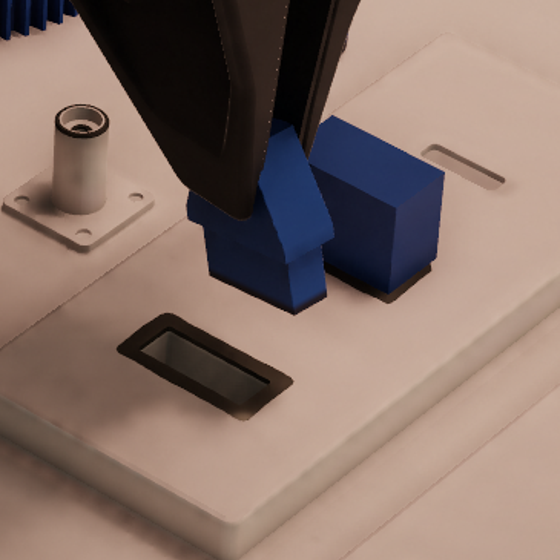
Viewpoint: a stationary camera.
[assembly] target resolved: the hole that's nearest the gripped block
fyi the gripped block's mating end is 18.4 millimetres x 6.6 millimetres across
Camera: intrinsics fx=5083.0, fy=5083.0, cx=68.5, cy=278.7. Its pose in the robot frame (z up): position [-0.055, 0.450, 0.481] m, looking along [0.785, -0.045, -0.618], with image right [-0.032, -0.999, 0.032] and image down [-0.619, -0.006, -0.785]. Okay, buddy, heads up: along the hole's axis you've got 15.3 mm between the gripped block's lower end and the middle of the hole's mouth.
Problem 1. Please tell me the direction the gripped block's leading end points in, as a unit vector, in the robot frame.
[-0.14, -0.16, -0.98]

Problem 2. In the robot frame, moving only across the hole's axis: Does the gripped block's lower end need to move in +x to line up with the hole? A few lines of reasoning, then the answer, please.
Move right ≈ -8.5 mm, along [-0.10, -1.00, 0.00]
Move away from the camera ≈ -0.1 mm, along [1.00, -0.10, 0.00]
x: -8.5 × -0.1 + -0.1 × 1.0 = 0.8 mm
Answer: Yes

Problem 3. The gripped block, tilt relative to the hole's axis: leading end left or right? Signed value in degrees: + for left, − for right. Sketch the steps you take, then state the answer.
Leading end at (268, 286)
10 mm back along its center line: (259, 226)
If it were straight, that would be at (272, 231)
The difference has a component of 12.4 px left
At about 7.03 px/mm, that's 12.4 / 7.03 = 1.8 mm
Its tail end leans asin(1.8 / 10) = 10° that way, so its leading end points right
Answer: -10

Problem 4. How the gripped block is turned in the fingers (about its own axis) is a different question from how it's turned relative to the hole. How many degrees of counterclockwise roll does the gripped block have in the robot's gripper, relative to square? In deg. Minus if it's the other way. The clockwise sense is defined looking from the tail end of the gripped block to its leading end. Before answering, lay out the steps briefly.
Across its leading end, its midline runs from (251, 295) to (284, 276)
Square in the fingers, that would run from (253, 296) to (282, 275)
So it's rolled about 9° clockwise
Answer: -9

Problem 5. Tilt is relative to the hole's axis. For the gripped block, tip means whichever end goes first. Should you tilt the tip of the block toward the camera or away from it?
away

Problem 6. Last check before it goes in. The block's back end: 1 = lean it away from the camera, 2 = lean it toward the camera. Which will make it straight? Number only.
2

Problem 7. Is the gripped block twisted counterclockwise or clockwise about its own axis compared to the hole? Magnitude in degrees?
Clockwise, 9°

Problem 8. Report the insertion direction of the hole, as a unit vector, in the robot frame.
[0.00, 0.00, -1.00]

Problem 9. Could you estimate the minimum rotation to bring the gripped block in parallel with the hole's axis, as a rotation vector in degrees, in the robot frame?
[9, -8, 0]

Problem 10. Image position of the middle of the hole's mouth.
(204, 365)

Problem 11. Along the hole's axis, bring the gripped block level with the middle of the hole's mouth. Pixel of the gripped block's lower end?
(262, 368)
